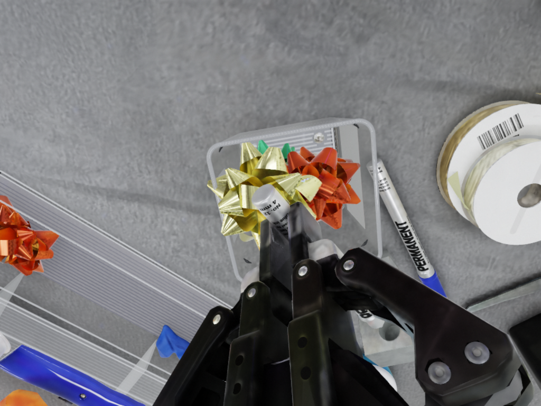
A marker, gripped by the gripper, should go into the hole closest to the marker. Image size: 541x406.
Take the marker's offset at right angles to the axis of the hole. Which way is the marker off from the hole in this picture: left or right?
left
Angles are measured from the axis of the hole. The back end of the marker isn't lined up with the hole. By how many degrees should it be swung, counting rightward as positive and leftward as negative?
+2°
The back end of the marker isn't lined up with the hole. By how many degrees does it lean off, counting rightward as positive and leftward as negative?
-2°
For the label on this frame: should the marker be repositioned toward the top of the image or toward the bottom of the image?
Bottom
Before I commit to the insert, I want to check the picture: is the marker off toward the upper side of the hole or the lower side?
It's off toward the upper side in the picture.
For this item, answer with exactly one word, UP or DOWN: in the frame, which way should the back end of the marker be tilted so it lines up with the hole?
DOWN
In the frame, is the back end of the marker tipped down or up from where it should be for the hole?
up
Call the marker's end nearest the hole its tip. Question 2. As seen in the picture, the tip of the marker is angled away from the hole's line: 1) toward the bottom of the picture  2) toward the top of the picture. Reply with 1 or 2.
1
